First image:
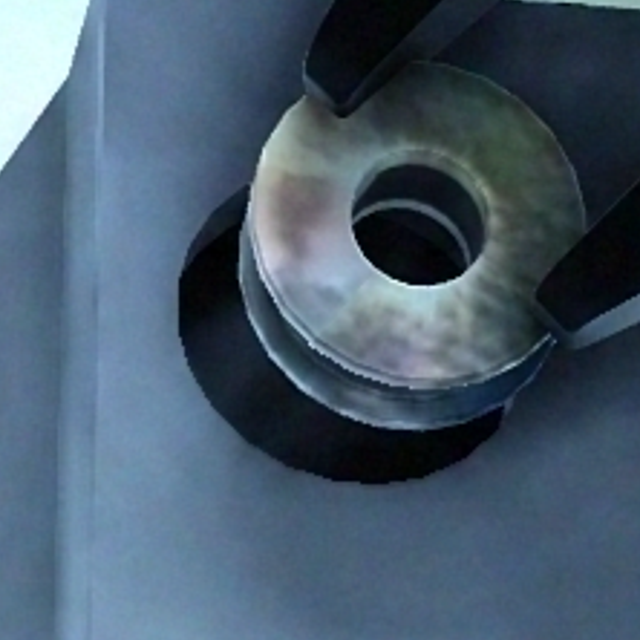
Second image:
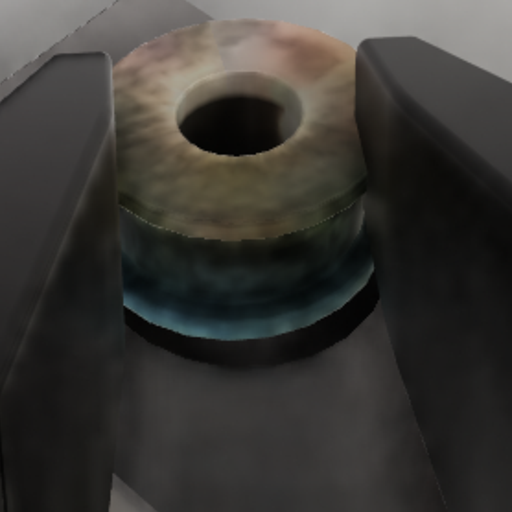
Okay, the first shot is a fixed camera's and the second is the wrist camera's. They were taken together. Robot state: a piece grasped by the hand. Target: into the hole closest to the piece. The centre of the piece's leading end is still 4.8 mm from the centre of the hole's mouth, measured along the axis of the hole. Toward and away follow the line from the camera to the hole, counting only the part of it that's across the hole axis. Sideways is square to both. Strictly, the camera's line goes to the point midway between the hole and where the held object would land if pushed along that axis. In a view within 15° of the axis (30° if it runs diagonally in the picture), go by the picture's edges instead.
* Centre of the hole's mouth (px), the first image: (352,320)
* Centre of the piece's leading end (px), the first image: (400,271)
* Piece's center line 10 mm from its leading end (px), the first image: (430,226)
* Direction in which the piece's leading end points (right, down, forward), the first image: [-0.09, 0.31, 0.95]
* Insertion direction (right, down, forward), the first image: [-0.10, 0.44, 0.89]
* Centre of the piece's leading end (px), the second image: (236,227)
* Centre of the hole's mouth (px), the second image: (236,237)
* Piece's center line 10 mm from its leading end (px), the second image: (229,129)
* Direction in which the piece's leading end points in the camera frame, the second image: [0.09, 0.80, 0.59]
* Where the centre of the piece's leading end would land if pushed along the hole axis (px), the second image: (232,265)
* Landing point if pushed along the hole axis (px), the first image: (386,302)

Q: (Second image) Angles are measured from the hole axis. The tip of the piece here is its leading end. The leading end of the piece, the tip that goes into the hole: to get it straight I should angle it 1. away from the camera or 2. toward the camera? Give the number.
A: 1

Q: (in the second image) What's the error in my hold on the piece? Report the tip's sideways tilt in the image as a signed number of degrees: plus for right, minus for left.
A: 7°

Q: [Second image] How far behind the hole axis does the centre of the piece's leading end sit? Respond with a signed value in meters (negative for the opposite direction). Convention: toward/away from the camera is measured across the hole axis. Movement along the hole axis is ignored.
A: -0.0028

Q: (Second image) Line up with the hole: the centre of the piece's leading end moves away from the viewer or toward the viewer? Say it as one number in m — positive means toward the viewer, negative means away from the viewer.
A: -0.0028

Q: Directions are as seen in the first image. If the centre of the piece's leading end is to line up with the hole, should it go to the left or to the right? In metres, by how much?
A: Left, 0.0016 m
